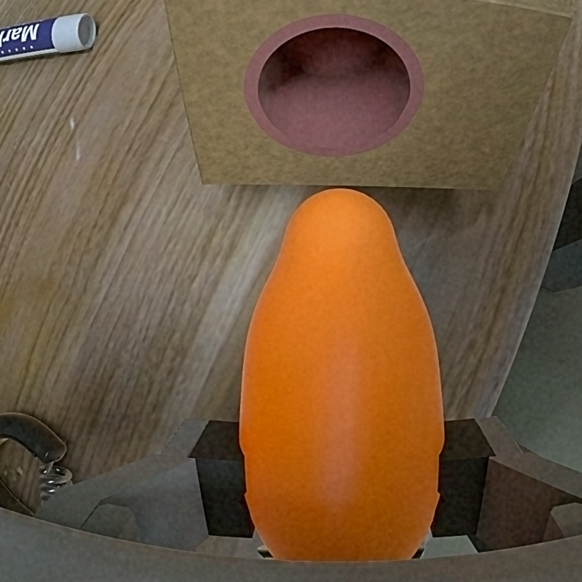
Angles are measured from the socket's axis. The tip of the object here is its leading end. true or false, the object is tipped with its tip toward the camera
true
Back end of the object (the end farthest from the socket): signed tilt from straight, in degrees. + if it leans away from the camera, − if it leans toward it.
24°
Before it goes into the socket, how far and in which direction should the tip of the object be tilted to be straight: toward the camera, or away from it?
24° away from the camera
